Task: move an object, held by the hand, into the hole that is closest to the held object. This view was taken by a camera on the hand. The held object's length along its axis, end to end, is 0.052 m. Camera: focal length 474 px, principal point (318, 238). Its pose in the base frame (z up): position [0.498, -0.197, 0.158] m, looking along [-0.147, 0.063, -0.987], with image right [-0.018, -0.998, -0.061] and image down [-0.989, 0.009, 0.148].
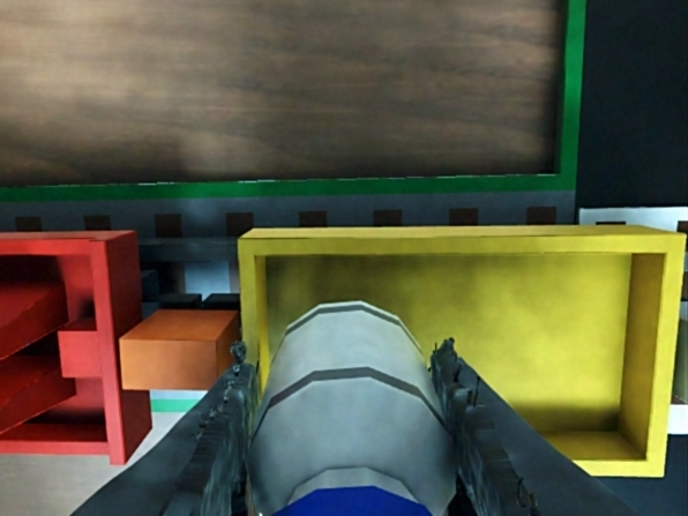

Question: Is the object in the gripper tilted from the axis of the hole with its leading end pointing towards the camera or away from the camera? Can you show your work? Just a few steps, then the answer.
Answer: Leading end at (347, 369)
30 mm back along its center line: (351, 471)
If it were straight, that would be at (347, 450)
The difference has a component of 22.9 px away from the camera
At about 5.94 px/mm, that's 22.9 / 5.94 = 3.9 mm
Its back end leans asin(3.9 / 30) = 7° that way, so its leading end points towards the camera
Final answer: Towards
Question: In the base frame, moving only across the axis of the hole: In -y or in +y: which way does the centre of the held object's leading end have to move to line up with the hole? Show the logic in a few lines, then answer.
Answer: Move right ≈ 23.1 mm, along [0.25, -0.97, 0.00]
Move away from the camera ≈ 5.4 mm, along [-0.97, -0.25, 0.00]
y: 23.1 × -0.97 + 5.4 × -0.25 = -23.8 mm
Final answer: -y
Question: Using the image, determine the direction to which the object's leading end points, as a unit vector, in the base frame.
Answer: [0.13, 0.02, -0.99]
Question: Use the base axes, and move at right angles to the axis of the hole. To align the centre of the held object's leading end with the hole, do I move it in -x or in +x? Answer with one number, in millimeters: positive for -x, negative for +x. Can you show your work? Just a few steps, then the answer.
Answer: Move right ≈ 23.1 mm, along [0.25, -0.97, 0.00]
Move away from the camera ≈ 5.4 mm, along [-0.97, -0.25, 0.00]
x: 23.1 × 0.25 + 5.4 × -0.97 = 0.5 mm
Final answer: -0.5
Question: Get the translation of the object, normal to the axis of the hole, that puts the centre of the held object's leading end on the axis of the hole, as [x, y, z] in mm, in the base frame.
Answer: [0.6, -23.7, 0.0]
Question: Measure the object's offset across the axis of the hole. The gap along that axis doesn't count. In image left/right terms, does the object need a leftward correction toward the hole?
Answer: No
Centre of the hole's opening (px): (452, 358)
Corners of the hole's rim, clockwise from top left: (254, 254), (666, 251), (647, 461), (262, 454)
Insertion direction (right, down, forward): [0.06, -0.15, 0.99]
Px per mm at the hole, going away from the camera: 4.2
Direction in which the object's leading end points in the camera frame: [0.04, -0.27, 0.96]
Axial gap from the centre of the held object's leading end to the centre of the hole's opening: 4.8 mm
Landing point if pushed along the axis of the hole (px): (347, 360)
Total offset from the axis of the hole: 23.7 mm
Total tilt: 7°
